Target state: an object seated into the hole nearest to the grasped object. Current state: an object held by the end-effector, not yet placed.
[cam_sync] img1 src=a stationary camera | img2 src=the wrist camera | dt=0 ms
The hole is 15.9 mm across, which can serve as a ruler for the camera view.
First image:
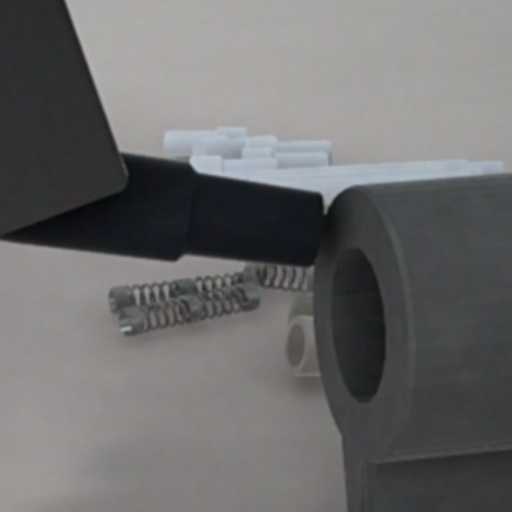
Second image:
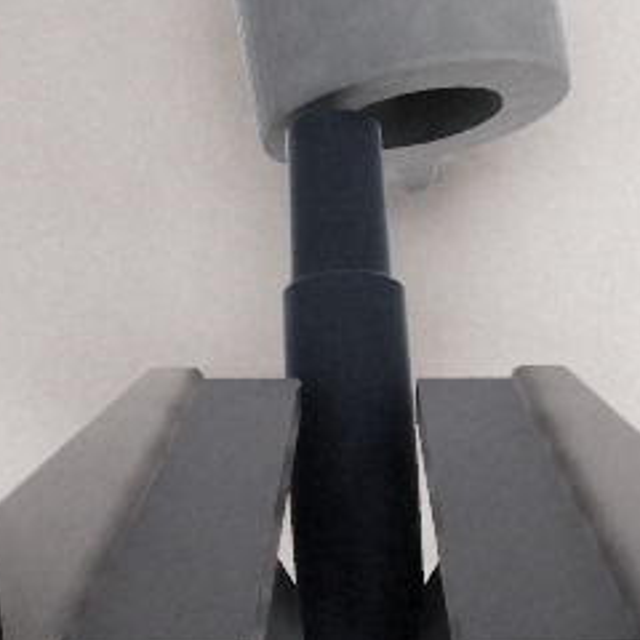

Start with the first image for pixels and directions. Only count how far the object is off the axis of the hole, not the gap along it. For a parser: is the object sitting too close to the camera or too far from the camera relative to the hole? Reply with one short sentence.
It is too far from the camera.
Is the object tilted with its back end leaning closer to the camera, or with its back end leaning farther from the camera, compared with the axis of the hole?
Farther
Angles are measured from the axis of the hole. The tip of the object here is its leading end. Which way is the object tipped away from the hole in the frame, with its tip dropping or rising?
dropping
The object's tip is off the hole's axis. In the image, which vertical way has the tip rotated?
Down
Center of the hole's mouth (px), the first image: x=357, y=325
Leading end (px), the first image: x=313, y=230
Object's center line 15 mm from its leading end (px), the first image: x=171, y=210
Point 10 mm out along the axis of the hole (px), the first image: x=262, y=333
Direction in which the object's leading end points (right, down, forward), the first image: [0.99, 0.12, 0.11]
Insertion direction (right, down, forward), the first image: [0.98, -0.10, 0.16]
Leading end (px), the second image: x=333, y=133
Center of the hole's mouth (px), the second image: x=415, y=120
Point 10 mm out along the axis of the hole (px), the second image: x=434, y=233
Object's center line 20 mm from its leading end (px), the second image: x=347, y=366
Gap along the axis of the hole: 2 mm
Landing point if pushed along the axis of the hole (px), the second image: x=328, y=106
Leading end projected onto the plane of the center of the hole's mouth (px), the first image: x=333, y=228
